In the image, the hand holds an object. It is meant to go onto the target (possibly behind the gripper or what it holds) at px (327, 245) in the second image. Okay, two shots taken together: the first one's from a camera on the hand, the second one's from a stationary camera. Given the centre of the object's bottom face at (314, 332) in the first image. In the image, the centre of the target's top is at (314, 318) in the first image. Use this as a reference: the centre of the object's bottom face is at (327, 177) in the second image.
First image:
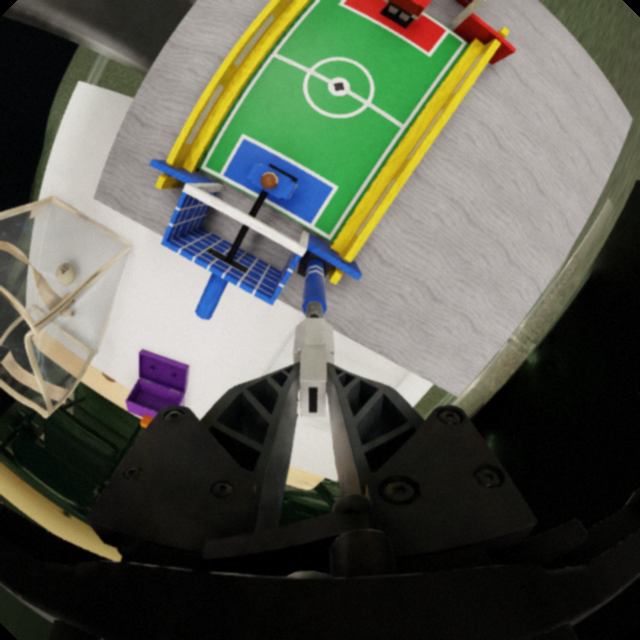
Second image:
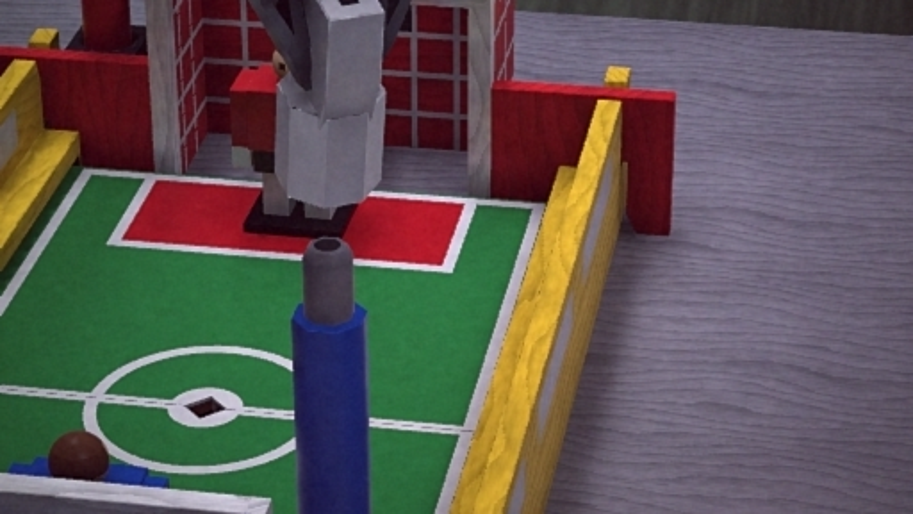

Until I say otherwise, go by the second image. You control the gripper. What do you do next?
Tilt the object's tail end 3° to the left and 10° away from the viewer, pivoting on its leading end. Then slide it straight on.
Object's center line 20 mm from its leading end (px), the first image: (313, 364)
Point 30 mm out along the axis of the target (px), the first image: (313, 351)
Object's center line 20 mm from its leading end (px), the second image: (332, 76)
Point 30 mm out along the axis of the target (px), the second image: (323, 79)
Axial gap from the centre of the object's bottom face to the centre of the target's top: 12.8 mm
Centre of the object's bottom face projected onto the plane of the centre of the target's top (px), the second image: (329, 246)
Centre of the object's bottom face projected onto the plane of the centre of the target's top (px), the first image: (314, 320)
